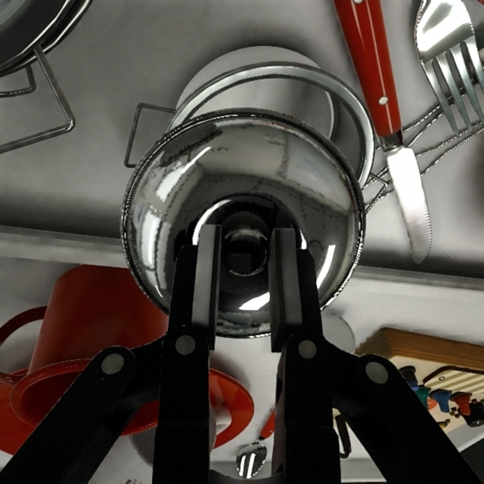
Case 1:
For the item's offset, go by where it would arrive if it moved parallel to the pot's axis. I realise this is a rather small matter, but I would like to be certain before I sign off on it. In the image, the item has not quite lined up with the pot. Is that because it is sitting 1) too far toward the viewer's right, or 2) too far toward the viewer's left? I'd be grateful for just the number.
2
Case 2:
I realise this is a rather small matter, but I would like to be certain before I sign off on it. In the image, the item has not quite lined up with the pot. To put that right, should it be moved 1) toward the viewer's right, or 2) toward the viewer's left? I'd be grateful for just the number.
1
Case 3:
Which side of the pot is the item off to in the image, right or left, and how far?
Left, 15.0 mm
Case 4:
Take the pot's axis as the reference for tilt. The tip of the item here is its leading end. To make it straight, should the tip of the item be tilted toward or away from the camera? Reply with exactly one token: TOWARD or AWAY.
TOWARD
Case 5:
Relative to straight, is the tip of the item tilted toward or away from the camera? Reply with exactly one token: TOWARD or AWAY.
AWAY
